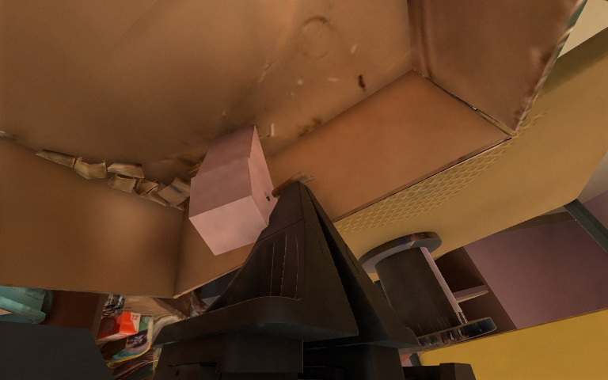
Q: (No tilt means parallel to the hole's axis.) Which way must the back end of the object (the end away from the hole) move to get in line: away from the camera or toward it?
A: Away from the camera
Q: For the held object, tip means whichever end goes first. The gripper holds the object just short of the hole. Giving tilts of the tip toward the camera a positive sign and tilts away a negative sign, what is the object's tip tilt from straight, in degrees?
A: -8°
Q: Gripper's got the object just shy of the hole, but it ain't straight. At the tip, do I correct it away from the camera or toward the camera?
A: Toward
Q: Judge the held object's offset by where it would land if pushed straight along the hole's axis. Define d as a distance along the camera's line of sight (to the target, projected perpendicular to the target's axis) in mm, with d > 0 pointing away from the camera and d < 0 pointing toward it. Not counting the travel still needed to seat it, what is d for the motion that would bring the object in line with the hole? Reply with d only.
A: -7.1
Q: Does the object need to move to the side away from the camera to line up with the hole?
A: No
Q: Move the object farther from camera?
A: No
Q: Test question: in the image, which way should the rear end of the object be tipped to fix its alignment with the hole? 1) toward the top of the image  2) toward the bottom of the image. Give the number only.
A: 2
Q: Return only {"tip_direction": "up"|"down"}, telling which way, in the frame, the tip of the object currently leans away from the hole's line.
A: {"tip_direction": "down"}
